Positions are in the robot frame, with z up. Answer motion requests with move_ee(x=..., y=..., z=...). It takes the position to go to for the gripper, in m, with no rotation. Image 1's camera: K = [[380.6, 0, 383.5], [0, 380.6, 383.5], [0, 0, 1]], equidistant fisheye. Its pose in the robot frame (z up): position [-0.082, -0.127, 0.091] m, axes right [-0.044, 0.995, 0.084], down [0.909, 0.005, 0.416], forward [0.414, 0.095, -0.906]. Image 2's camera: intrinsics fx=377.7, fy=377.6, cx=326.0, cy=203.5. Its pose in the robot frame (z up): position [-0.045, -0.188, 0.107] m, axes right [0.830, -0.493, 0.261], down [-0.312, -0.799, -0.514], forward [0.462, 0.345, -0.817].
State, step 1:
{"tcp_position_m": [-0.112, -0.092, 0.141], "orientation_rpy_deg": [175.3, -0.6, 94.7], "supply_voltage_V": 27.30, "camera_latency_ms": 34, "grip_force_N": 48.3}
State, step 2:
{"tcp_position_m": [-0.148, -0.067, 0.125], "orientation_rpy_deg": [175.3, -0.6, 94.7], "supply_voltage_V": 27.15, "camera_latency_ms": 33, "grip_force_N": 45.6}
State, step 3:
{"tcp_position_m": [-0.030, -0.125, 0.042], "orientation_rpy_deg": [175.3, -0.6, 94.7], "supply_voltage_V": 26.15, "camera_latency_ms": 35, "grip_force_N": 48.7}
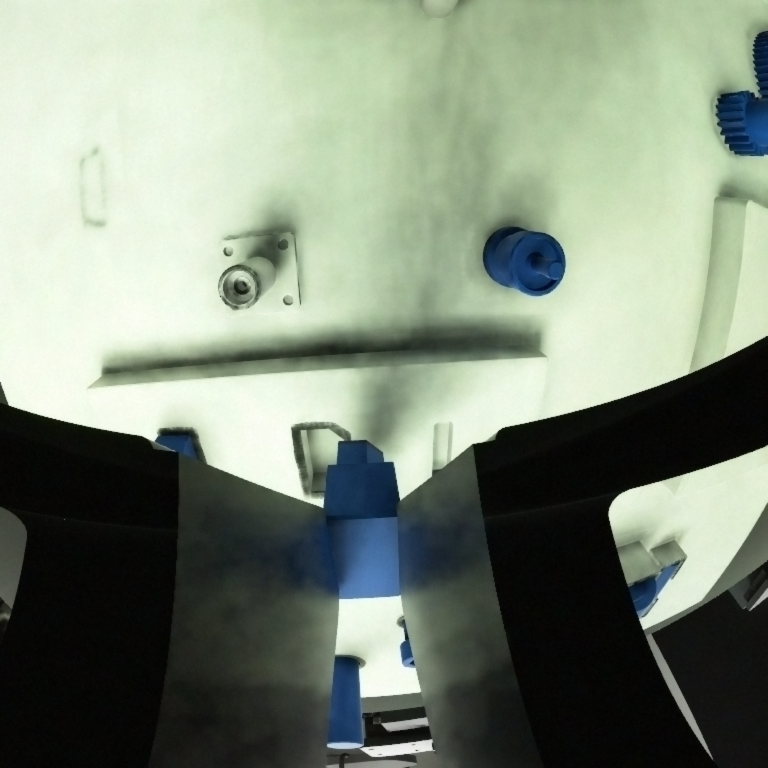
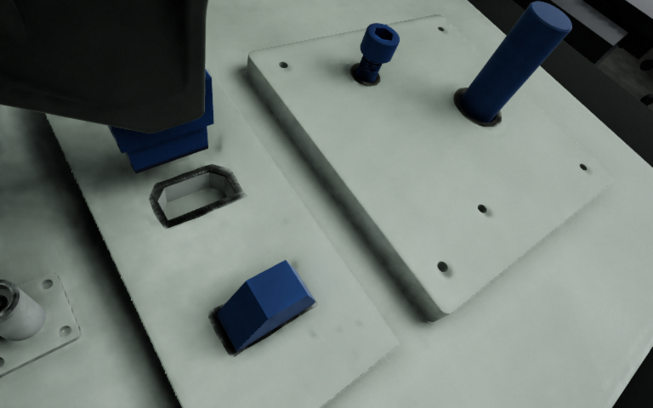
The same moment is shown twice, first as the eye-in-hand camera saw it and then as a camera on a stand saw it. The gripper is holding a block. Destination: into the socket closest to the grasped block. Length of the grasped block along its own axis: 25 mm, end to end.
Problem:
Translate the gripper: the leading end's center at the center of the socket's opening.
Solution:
move_ee(x=-0.026, y=-0.134, z=0.031)
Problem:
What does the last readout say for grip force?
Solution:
48.7 N
